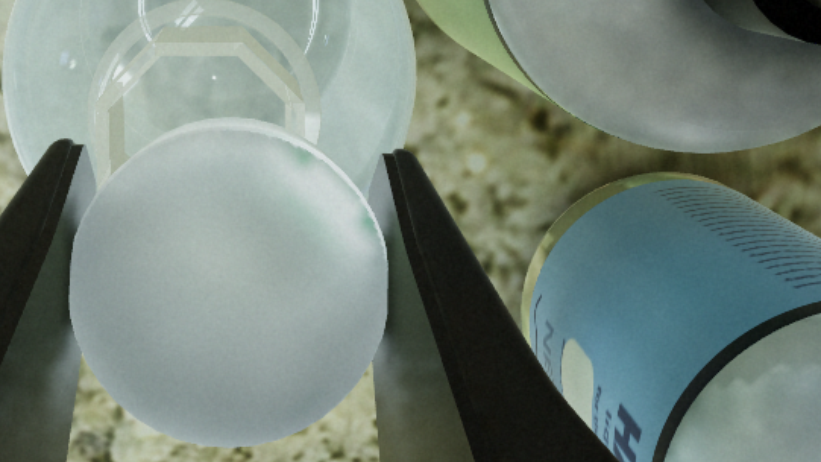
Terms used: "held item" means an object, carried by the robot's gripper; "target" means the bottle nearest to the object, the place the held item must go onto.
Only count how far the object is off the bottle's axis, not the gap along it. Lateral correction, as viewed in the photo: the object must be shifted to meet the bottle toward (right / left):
Left
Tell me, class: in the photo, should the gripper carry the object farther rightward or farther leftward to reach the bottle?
It should carry it farther leftward.
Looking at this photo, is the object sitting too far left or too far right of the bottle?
It's sitting too far right.
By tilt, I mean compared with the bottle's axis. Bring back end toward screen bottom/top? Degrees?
Toward screen bottom, 9°
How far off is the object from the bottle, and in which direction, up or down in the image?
10.4 mm down
